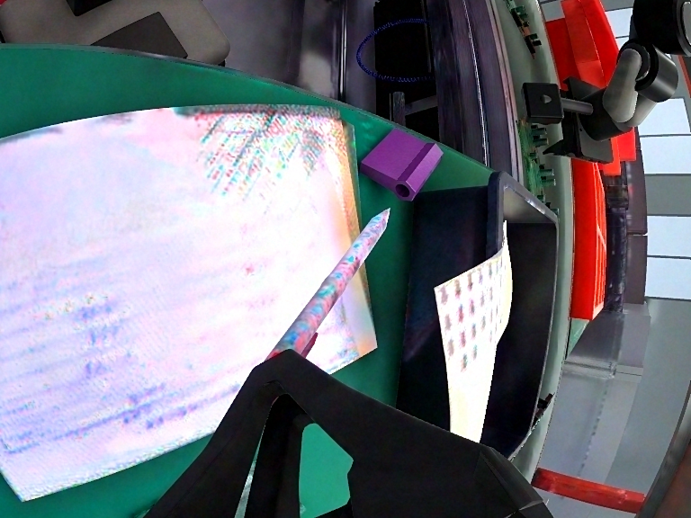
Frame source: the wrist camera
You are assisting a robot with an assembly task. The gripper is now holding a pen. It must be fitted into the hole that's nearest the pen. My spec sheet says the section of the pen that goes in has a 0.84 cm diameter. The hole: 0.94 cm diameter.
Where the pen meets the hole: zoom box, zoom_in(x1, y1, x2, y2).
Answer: zoom_in(340, 160, 440, 260)
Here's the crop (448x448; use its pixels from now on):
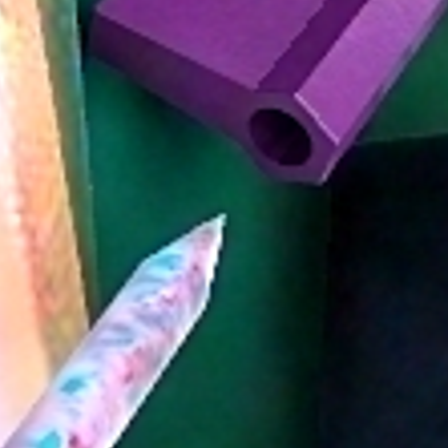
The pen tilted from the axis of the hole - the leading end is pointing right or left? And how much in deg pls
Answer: 1° left
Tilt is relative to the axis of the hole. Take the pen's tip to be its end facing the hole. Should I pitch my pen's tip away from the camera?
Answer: No.
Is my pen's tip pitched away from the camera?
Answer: Yes.
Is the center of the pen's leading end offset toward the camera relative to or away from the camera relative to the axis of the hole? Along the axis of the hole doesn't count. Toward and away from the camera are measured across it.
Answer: Toward
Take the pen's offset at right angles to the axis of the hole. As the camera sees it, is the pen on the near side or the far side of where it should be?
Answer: the near side
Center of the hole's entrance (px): (280, 137)
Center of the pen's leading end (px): (222, 216)
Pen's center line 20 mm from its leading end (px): (159, 305)
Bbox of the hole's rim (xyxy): [247, 107, 312, 166]
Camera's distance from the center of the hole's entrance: 19.2 cm
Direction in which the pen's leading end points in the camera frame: [0.44, -0.59, 0.67]
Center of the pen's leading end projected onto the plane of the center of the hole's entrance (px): (303, 109)
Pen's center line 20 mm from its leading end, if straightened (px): (135, 330)
